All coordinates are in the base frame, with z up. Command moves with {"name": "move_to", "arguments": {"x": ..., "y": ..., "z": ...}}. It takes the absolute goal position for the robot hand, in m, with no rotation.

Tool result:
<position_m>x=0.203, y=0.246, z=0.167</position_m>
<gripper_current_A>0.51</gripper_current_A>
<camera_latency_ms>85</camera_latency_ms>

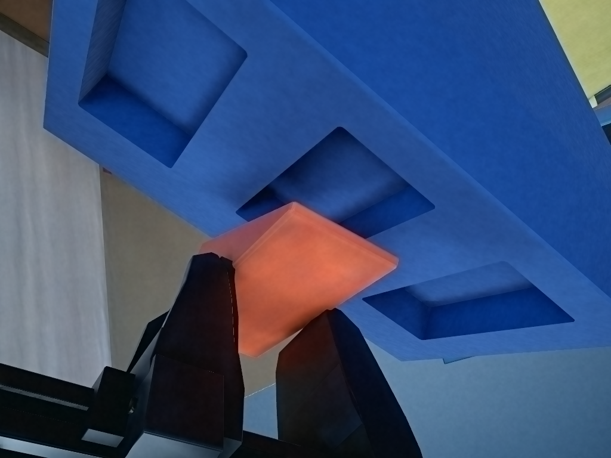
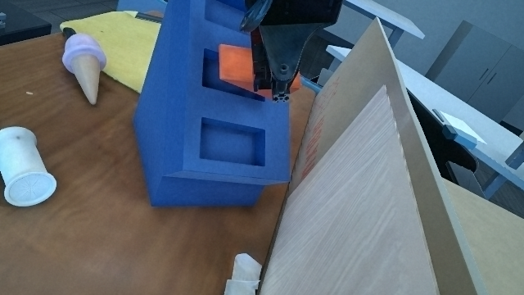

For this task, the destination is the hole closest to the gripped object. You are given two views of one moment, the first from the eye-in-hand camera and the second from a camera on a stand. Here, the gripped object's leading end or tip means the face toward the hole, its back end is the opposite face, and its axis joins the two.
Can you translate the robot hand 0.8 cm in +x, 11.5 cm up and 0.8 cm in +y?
{"name": "move_to", "arguments": {"x": 0.211, "y": 0.254, "z": 0.282}}
